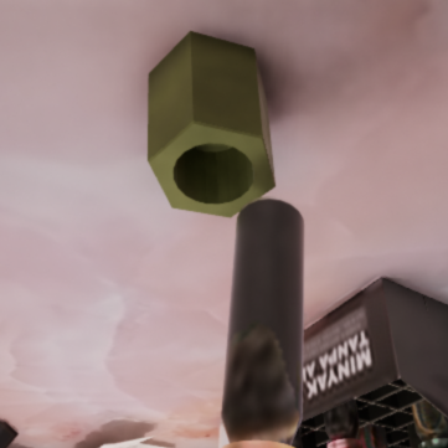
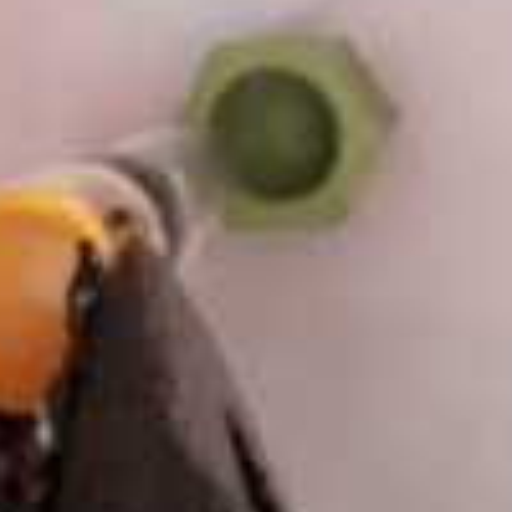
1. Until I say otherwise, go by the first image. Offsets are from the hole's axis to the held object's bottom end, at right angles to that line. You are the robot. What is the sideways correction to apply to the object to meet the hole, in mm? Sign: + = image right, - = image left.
-13.1 mm

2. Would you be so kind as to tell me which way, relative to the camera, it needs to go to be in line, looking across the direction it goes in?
Away from the camera

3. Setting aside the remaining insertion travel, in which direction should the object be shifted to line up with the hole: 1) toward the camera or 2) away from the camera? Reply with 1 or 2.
2

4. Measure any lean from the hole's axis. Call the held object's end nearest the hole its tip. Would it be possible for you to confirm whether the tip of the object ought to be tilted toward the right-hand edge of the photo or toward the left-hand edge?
It ought to be tilted toward the left-hand edge.

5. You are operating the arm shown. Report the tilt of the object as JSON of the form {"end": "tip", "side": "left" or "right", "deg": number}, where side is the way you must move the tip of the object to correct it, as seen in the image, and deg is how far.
{"end": "tip", "side": "left", "deg": 6.6}

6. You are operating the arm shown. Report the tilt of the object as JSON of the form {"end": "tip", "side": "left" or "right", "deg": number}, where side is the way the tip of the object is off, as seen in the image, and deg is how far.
{"end": "tip", "side": "right", "deg": 6.6}

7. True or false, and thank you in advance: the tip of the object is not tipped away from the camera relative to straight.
False

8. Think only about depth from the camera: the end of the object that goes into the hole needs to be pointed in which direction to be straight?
Toward the camera

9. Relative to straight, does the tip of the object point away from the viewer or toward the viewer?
away
